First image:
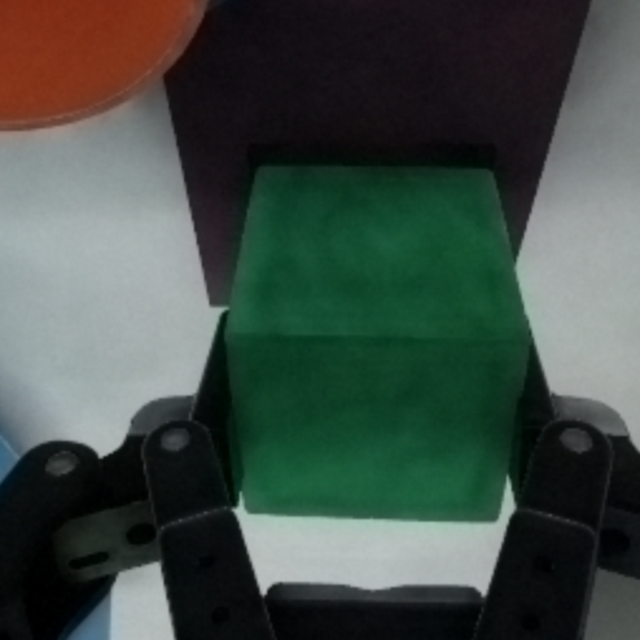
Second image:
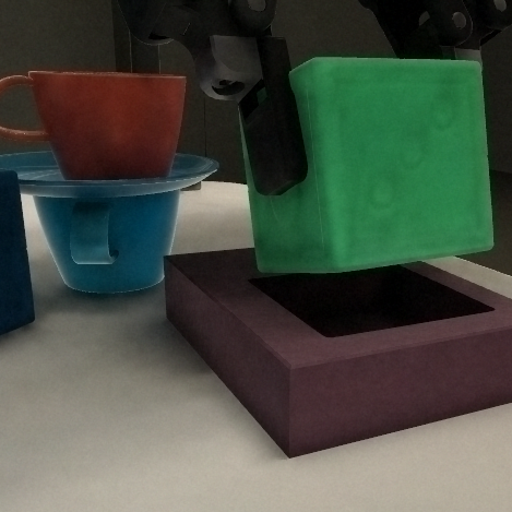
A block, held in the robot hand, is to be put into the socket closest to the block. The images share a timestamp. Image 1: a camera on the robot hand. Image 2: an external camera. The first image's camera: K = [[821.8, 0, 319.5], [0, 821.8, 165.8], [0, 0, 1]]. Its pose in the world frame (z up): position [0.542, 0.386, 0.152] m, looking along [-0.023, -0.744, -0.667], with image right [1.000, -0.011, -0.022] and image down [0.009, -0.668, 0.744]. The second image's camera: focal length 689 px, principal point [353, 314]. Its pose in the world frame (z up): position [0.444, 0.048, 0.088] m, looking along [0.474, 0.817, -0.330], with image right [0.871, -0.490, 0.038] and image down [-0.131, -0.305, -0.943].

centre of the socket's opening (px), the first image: [367, 222]
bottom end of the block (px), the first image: [371, 256]
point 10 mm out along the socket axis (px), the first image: [368, 254]
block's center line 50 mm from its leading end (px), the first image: [371, 422]
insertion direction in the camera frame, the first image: [0.02, -0.74, 0.67]
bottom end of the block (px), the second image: [370, 262]
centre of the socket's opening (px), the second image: [366, 294]
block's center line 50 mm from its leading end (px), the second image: [352, 93]
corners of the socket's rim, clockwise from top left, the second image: [245, 279], [394, 262], [499, 310], [326, 338]
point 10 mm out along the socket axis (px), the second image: [367, 262]
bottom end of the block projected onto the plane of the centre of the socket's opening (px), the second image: [369, 294]
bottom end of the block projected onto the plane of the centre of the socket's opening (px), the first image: [370, 223]

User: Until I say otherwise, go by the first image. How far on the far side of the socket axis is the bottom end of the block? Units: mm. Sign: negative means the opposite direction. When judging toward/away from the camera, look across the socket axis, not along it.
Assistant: +0.5

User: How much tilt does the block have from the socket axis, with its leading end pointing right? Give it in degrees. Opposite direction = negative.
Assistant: +0.9

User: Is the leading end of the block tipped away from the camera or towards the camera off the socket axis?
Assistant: away

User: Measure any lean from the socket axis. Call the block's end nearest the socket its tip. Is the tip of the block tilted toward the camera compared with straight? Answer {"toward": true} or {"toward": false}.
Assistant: {"toward": false}
